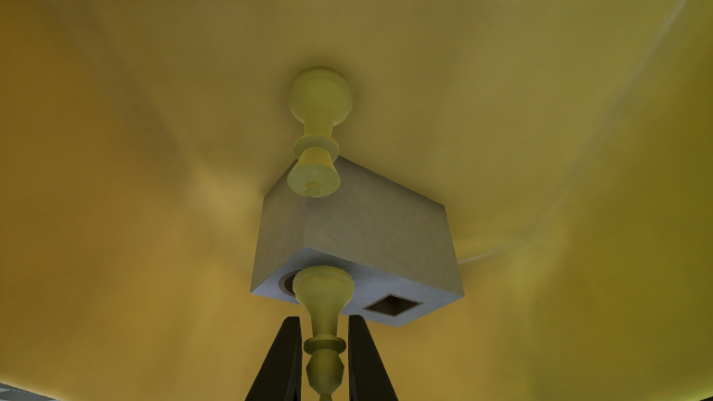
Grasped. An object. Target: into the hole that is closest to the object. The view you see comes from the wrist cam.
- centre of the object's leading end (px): [324, 282]
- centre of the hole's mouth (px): [316, 286]
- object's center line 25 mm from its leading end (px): [322, 378]
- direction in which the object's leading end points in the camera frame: [-0.05, -0.71, 0.71]
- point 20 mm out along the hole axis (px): [314, 357]
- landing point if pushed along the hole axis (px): [324, 273]
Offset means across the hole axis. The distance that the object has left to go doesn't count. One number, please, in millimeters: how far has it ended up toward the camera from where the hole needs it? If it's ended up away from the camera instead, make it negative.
+8.2 mm
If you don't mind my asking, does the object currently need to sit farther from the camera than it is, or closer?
farther
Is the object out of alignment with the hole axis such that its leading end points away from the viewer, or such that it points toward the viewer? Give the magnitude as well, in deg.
away, 7.0°
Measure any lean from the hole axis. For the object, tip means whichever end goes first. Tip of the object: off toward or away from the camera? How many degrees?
Away, 7.0°
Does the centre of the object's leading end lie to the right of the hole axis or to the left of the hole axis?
right
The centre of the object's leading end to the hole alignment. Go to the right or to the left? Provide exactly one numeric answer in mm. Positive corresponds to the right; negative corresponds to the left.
-2.1
